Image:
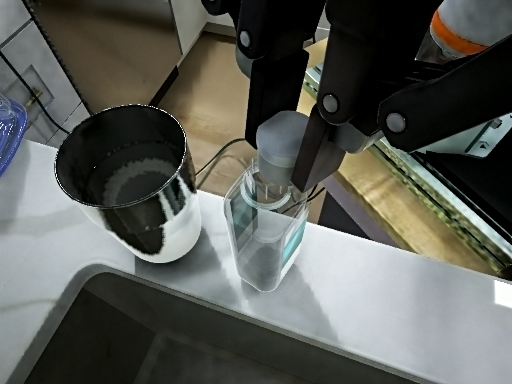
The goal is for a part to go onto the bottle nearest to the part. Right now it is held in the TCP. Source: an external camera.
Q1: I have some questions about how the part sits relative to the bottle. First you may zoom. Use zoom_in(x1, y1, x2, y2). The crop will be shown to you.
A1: zoom_in(210, 80, 360, 230)
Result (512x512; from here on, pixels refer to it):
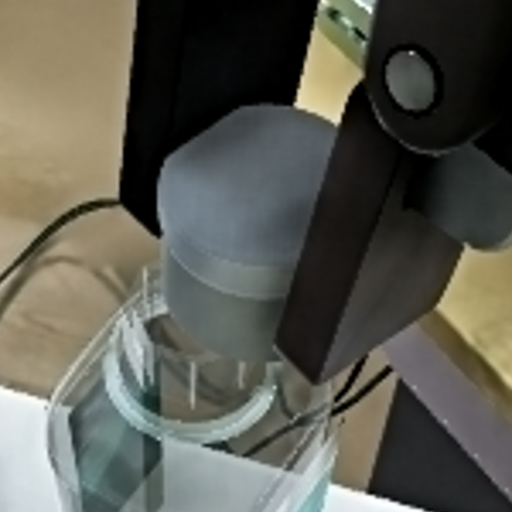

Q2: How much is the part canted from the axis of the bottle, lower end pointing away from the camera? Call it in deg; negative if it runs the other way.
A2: +1

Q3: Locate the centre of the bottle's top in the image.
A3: (193, 304)

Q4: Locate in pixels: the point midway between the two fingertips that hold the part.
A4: (274, 254)

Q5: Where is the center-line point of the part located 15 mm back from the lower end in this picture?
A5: (263, 204)

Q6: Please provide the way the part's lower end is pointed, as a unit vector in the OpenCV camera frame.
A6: [0.03, 0.51, 0.86]

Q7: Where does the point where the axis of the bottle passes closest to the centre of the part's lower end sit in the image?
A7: (193, 275)

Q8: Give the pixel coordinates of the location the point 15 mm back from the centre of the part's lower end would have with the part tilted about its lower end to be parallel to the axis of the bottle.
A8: (265, 202)

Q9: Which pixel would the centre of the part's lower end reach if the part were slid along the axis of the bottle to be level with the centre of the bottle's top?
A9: (254, 312)

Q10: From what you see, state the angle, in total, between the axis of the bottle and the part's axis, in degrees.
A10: 1°

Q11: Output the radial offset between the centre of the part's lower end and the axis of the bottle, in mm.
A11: 7.8 mm
